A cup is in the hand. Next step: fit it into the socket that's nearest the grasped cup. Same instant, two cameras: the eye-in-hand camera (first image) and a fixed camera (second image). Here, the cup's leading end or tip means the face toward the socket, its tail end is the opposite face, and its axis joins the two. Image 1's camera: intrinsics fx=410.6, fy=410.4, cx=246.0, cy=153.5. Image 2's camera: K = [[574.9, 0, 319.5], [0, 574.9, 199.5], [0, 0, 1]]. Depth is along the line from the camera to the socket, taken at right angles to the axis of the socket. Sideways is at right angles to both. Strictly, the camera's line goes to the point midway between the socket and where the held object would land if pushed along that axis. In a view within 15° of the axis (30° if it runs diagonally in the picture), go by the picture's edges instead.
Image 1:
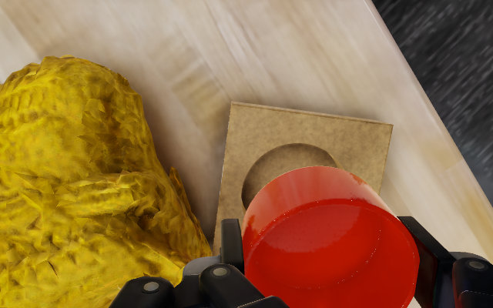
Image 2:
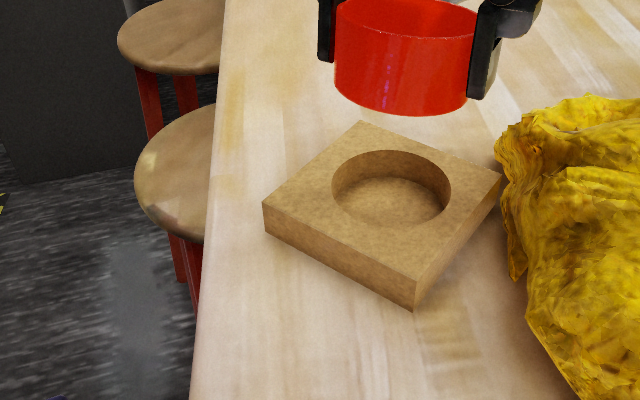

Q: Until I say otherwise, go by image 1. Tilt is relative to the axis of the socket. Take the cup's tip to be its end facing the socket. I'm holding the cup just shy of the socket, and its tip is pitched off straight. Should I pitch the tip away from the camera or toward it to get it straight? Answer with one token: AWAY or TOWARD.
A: AWAY

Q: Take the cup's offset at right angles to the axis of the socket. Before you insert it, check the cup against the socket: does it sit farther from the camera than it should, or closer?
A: Closer

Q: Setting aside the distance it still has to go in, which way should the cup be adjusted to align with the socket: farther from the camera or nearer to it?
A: Farther

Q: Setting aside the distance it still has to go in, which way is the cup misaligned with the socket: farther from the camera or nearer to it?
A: Nearer

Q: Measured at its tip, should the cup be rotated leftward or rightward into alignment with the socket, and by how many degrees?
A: Leftward, 5°

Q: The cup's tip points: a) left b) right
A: b
